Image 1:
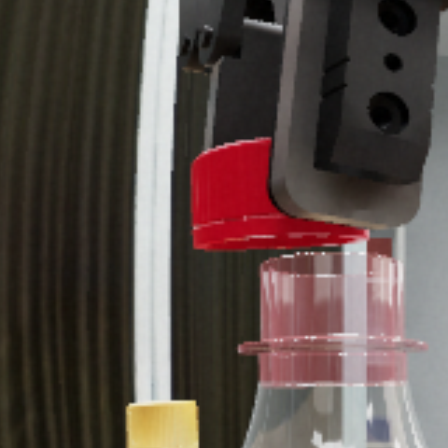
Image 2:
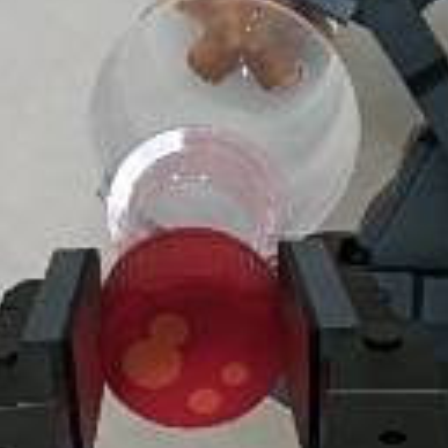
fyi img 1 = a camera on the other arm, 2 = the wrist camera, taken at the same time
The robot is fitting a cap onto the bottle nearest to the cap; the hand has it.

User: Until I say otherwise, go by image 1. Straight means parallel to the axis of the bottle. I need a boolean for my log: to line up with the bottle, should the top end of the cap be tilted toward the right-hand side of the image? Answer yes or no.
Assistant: yes
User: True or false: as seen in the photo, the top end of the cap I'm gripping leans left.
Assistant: True
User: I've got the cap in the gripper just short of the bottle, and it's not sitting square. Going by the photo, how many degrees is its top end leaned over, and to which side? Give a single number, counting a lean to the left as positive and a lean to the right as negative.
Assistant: 2°
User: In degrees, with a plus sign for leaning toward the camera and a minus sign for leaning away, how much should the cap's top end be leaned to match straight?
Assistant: -8°
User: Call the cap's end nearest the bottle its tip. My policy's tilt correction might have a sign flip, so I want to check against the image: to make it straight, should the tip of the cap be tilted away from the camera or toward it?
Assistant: The tip should be tilted toward the camera.
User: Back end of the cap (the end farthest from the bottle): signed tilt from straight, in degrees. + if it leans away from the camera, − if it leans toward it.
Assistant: -8°
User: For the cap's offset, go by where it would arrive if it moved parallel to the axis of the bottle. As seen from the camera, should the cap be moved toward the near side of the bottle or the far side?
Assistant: far
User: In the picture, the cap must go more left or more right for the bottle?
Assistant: More right
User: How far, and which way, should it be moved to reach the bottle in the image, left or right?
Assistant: 9 mm right
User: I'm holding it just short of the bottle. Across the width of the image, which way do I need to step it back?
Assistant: To the right.
